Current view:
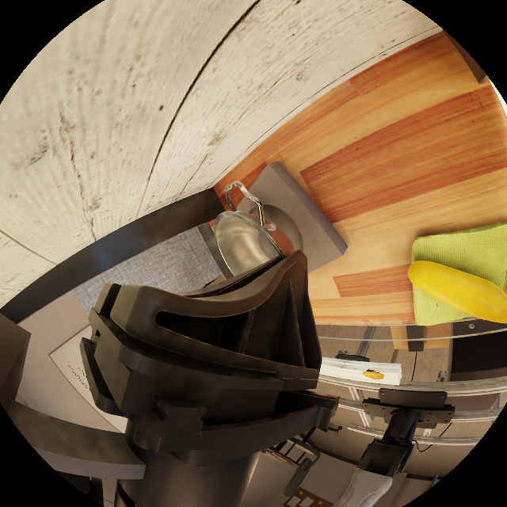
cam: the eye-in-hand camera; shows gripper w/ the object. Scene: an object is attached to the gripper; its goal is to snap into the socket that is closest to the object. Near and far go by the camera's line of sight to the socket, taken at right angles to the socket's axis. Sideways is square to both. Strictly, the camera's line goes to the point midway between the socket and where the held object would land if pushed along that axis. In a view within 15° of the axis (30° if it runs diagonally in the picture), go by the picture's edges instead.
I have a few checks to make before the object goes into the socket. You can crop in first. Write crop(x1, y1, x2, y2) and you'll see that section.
crop(190, 130, 420, 360)
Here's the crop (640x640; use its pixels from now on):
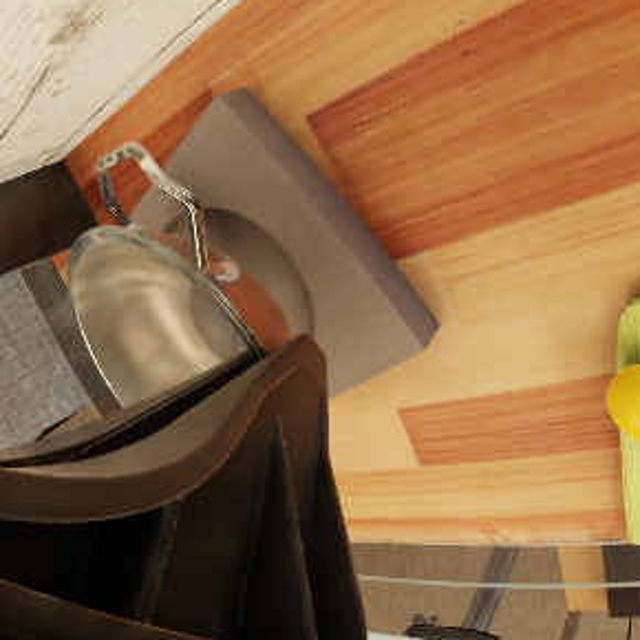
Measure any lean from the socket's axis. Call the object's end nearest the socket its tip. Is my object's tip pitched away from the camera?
No.
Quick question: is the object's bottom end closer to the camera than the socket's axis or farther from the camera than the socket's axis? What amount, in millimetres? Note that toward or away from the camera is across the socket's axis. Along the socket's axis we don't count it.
28.7 mm closer
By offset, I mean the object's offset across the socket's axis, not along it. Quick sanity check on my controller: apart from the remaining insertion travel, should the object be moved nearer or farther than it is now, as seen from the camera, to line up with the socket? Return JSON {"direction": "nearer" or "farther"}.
{"direction": "farther"}
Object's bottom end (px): (232, 327)
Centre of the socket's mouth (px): (226, 302)
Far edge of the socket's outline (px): (178, 340)
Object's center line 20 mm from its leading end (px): (188, 361)
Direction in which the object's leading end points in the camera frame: [0.71, -0.53, 0.47]
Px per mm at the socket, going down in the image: 2.5
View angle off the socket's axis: 46°
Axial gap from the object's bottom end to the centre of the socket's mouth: 32.5 mm
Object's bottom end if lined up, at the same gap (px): (174, 340)
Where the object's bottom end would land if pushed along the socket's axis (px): (283, 286)
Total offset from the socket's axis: 29.9 mm
